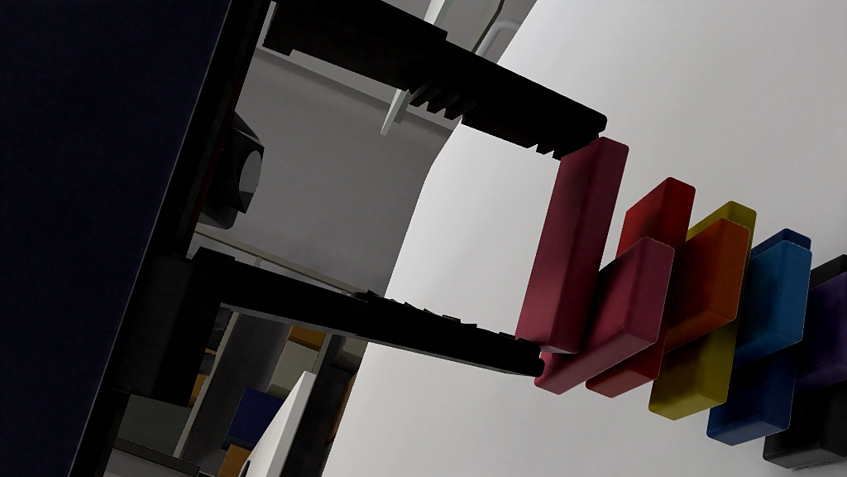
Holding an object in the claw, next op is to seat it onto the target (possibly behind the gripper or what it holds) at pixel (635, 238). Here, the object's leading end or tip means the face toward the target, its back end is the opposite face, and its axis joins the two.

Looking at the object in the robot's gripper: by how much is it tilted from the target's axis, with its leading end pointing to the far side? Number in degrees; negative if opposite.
6.2

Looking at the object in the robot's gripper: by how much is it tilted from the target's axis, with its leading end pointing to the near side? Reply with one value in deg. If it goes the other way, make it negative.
-6.2

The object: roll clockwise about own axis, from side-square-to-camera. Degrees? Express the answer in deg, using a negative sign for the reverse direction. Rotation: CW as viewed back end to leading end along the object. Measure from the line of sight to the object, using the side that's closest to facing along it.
-12.9

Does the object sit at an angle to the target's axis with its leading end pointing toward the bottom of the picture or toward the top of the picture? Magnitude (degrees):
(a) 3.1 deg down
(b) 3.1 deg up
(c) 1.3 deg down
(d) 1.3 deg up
b

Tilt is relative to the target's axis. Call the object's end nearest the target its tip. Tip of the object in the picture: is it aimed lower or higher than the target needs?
higher

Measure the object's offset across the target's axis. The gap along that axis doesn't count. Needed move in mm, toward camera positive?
-2.8 mm

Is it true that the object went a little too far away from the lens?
No

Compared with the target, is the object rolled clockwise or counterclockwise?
clockwise

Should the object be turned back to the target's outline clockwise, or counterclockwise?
counterclockwise
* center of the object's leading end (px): [584, 252]
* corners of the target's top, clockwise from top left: [625, 209], [669, 172], [648, 271], [603, 301]
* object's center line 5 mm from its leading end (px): [562, 244]
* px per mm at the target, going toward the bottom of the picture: 4.8
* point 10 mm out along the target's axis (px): [592, 220]
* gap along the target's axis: 9.7 mm
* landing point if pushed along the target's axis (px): [627, 269]
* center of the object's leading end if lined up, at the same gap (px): [593, 220]
